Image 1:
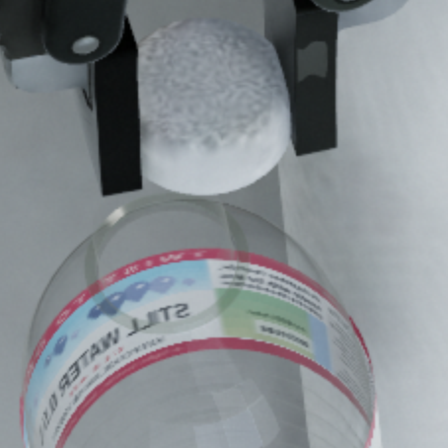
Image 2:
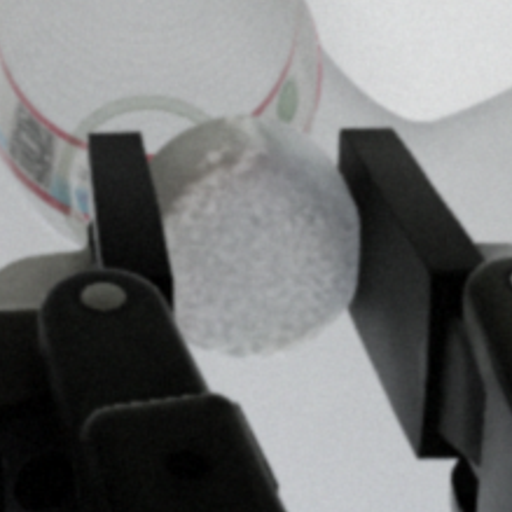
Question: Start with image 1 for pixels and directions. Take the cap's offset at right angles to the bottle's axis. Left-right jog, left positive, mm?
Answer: 10 mm

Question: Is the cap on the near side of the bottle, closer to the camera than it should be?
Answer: No

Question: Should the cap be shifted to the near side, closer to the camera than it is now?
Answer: Yes

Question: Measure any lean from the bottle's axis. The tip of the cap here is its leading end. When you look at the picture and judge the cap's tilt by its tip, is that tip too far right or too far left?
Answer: The tip is too far left.

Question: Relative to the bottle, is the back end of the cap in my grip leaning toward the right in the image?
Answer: Yes

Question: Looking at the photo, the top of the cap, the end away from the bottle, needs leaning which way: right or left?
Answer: left
